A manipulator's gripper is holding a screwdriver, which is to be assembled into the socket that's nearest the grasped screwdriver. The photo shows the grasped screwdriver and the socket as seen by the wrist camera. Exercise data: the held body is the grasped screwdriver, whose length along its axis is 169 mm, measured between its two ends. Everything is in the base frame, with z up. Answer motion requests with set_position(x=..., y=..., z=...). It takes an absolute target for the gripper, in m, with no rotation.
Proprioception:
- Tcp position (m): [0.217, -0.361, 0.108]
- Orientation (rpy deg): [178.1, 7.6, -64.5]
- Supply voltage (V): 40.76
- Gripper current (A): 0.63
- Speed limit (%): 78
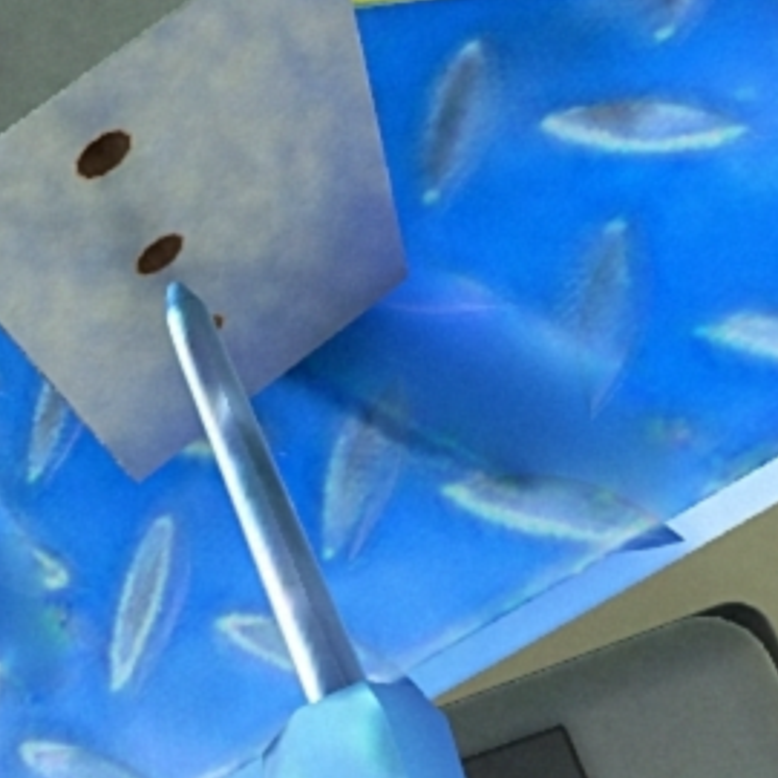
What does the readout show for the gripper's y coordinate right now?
-0.361
